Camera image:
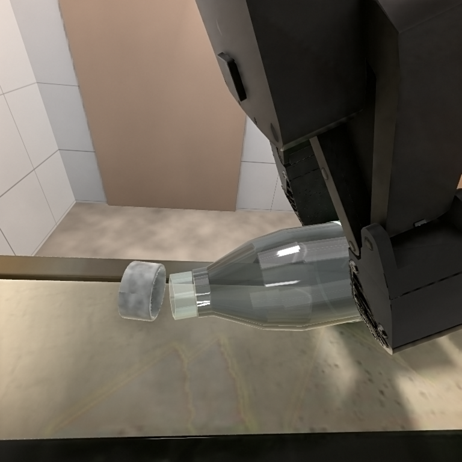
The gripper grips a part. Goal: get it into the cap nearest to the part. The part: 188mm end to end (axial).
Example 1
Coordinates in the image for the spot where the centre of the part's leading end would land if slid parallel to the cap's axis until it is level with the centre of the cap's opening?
[159, 295]
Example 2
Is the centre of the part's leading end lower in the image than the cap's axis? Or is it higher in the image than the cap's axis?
lower
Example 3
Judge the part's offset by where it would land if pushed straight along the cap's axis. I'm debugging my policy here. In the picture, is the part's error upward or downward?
Downward
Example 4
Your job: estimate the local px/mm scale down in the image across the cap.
2.0
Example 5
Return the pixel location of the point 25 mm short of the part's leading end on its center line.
[219, 289]
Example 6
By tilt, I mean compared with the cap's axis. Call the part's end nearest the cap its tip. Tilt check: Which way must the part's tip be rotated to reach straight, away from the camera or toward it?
The tip must be rotated 4.5° away from the camera.
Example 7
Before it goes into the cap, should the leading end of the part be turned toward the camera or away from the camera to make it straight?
away
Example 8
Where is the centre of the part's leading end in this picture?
[172, 296]
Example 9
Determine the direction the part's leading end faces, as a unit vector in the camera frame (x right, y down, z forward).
[-0.98, 0.13, -0.14]
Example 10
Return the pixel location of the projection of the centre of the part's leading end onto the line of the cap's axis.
[171, 293]
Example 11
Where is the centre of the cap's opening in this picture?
[158, 292]
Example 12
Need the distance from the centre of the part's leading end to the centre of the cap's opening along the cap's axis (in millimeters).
7
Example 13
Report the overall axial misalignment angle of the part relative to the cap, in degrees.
16.0
